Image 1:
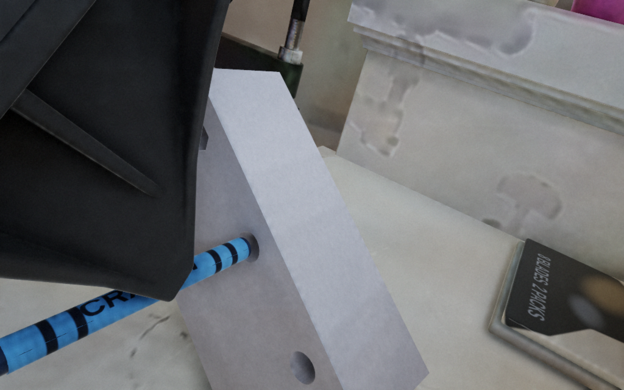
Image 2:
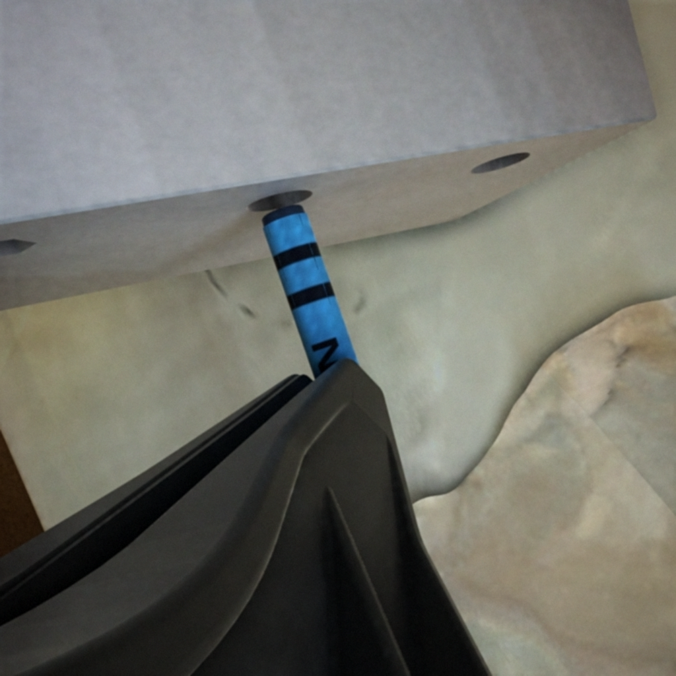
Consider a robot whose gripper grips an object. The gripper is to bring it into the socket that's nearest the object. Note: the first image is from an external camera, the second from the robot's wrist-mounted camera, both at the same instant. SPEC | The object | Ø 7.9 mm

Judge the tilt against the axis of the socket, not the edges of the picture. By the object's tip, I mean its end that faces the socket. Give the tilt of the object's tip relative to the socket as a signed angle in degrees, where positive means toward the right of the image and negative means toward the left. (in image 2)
-5°

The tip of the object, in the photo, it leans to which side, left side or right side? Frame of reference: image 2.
left

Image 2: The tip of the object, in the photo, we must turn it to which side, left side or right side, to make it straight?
right
